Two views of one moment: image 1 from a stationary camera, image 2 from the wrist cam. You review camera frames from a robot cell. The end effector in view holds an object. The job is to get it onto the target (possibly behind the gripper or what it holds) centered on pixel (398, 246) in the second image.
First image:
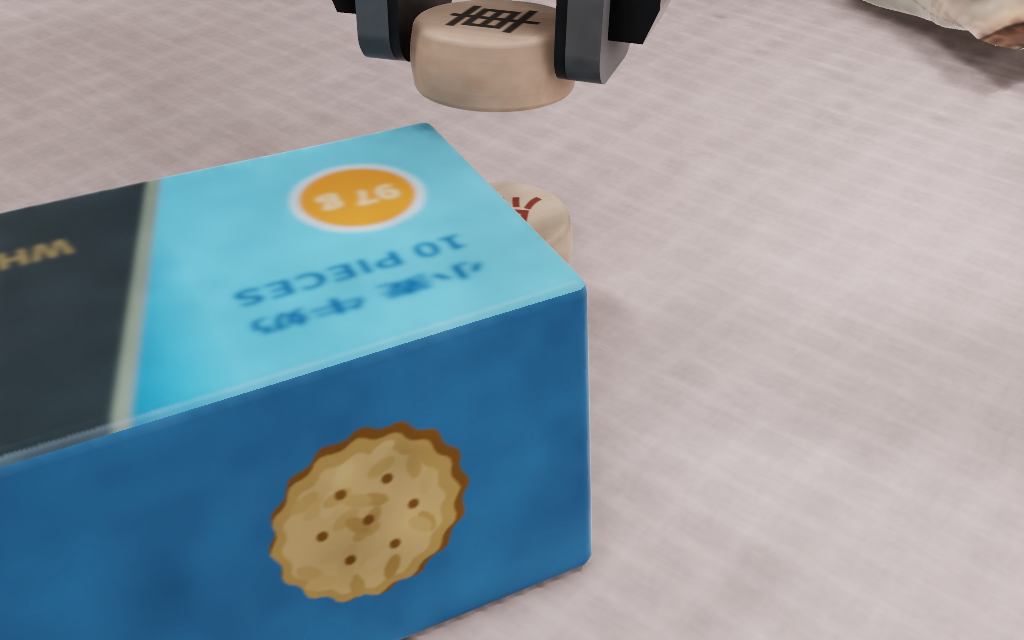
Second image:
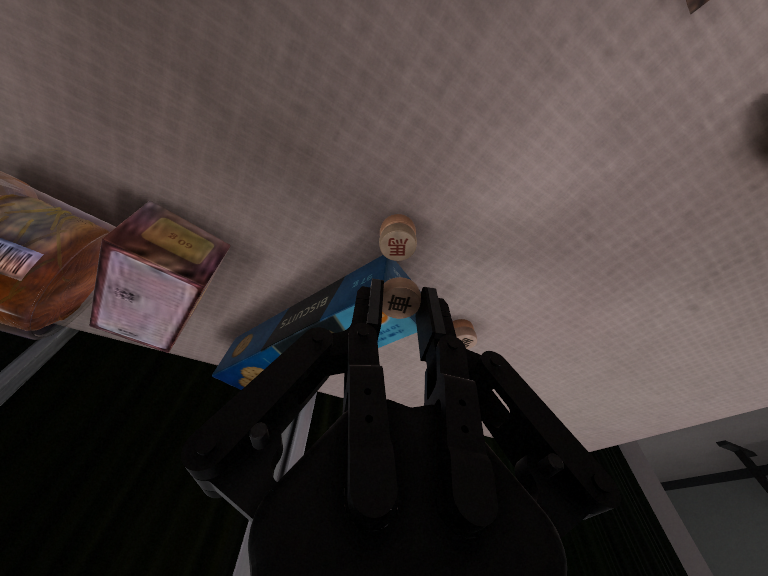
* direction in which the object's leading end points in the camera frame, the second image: [0.03, -0.60, 0.80]
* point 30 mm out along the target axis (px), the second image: (399, 276)

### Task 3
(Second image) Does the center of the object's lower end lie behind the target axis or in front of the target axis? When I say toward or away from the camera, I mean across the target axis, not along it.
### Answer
behind

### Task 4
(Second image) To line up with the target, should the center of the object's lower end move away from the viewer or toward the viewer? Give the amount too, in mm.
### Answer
13 mm toward
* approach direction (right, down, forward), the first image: [-0.01, 0.80, 0.59]

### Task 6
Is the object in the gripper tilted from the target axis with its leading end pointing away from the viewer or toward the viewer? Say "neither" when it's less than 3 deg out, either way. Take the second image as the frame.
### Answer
away

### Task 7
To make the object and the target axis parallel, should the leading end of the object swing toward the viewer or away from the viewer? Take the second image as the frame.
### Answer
toward
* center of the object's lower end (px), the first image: (494, 87)
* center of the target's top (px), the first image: (501, 213)
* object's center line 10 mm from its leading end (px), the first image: (494, 22)
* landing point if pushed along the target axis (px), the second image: (398, 262)
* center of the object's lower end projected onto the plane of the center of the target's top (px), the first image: (494, 253)
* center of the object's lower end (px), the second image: (399, 293)
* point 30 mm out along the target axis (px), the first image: (502, 54)

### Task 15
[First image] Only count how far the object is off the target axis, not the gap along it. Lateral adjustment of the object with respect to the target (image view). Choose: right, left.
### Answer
Right

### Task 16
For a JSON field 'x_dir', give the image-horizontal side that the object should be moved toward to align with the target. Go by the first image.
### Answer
right

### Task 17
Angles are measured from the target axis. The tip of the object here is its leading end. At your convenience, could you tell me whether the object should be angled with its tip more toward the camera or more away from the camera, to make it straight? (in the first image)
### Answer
Away

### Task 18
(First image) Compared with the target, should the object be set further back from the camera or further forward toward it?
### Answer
Further back

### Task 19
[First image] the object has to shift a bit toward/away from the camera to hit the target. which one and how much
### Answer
away, 13 mm
